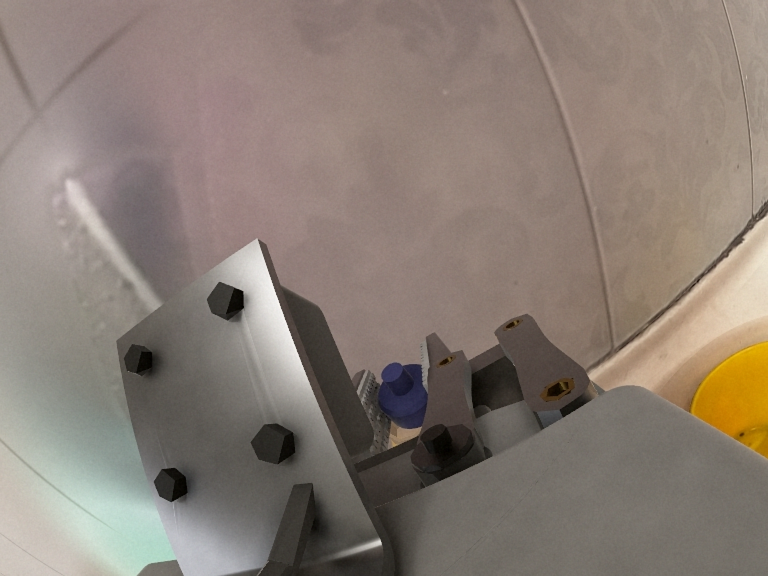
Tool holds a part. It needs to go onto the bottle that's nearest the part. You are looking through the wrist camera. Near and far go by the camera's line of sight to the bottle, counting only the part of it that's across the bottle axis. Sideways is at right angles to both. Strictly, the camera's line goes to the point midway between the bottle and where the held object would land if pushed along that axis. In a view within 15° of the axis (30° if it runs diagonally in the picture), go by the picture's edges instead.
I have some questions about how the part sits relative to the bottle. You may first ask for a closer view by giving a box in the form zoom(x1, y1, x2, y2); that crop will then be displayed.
zoom(370, 330, 520, 480)
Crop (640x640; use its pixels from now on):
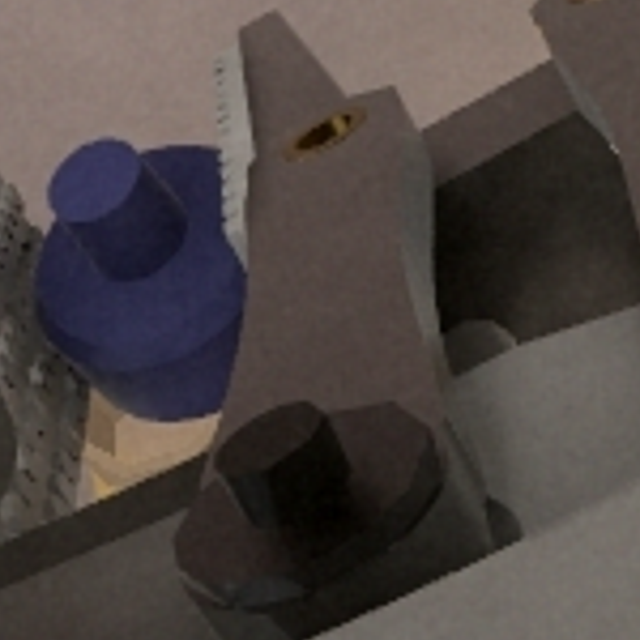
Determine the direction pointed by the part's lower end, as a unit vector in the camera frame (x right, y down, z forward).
[0.47, 0.71, 0.53]
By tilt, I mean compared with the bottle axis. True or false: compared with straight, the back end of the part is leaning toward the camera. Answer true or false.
true
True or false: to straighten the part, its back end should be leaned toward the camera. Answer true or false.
false
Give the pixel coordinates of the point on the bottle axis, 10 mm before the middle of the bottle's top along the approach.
(111, 338)
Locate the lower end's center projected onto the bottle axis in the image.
(118, 346)
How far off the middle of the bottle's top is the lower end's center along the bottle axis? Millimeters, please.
8.5 mm
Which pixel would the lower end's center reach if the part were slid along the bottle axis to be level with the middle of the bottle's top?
(233, 357)
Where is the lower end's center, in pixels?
(197, 308)
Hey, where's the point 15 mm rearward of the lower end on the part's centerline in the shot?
(128, 223)
